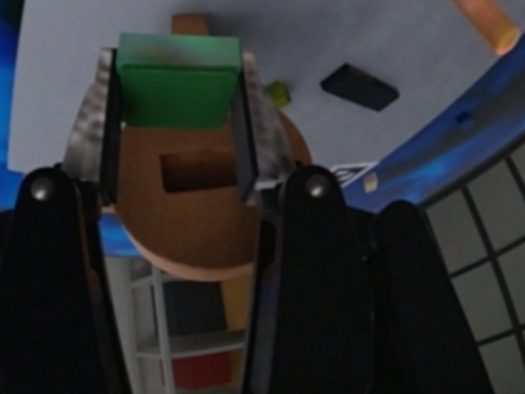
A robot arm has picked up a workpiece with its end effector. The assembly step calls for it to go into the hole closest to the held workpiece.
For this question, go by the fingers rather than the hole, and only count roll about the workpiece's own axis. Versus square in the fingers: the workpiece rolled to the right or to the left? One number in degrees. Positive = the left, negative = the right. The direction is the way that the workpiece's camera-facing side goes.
+1
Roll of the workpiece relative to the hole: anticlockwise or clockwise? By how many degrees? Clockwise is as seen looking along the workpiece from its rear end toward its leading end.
6 deg clockwise
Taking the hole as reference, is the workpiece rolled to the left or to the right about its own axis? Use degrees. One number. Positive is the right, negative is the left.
-6
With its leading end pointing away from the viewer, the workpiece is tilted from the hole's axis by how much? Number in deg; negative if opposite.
0
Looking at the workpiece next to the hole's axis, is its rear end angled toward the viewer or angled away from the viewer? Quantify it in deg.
0 deg
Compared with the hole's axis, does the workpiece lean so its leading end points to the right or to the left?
Left
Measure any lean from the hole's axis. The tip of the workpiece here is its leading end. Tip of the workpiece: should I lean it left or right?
Right.
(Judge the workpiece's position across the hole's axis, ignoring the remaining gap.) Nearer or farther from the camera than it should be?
farther
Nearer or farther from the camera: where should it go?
nearer
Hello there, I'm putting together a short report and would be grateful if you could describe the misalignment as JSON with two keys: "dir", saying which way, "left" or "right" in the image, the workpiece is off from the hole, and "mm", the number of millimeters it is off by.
{"dir": "left", "mm": 13}
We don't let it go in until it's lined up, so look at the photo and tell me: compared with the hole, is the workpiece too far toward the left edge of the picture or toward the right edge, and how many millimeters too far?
Toward the left edge, 13 mm
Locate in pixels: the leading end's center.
(173, 114)
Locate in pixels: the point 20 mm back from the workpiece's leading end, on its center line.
(177, 78)
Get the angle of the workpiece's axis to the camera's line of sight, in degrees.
30
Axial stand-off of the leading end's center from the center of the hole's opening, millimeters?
23 mm
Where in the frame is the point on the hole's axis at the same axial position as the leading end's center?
(215, 139)
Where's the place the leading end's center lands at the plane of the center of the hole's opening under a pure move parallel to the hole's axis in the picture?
(175, 147)
